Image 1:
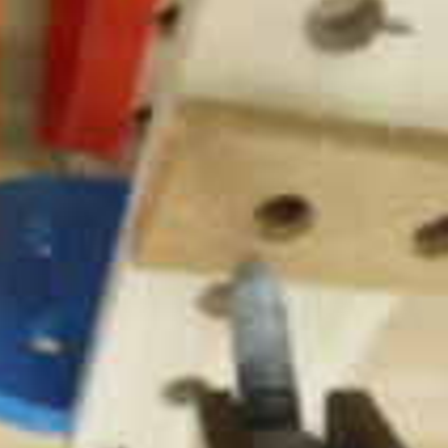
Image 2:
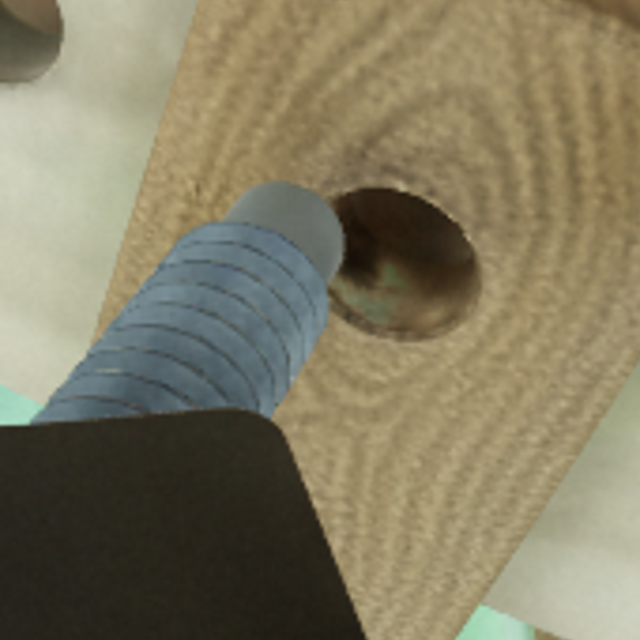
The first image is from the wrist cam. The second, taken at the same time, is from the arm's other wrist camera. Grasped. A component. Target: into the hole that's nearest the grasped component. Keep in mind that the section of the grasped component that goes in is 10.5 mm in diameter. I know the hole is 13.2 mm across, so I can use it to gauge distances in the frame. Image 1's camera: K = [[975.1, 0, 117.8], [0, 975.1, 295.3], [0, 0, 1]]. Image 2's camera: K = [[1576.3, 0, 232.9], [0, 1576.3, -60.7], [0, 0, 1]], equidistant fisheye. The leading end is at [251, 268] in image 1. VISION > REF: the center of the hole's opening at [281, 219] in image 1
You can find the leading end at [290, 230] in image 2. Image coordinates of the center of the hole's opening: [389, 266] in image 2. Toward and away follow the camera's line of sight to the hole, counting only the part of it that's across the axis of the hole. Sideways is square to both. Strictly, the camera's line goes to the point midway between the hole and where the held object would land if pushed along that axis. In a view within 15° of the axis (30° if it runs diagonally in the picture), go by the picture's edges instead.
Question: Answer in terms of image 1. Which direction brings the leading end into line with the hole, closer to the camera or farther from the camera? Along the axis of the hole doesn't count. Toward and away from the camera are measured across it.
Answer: Closer
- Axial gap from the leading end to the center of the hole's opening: 7.6 mm
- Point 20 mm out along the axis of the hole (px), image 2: [296, 438]
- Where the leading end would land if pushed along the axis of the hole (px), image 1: [245, 239]
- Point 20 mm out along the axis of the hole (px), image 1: [300, 297]
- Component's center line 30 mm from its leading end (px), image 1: [267, 395]
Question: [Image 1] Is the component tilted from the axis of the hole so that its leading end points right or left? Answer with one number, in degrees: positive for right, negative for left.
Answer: 3
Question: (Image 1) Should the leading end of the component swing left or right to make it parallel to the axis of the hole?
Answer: Left
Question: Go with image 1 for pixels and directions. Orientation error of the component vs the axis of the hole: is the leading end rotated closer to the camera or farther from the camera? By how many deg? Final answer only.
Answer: Farther, 1 degree
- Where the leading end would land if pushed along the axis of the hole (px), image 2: [326, 173]
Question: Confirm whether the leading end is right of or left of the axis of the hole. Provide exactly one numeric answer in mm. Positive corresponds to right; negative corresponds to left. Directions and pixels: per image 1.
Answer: -8.0
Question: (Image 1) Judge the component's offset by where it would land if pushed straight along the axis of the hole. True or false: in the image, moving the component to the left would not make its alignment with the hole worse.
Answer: False
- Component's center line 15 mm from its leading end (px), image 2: [205, 351]
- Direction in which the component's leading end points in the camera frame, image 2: [0.37, -0.34, 0.86]
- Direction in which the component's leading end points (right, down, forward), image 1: [-0.01, -0.79, 0.62]
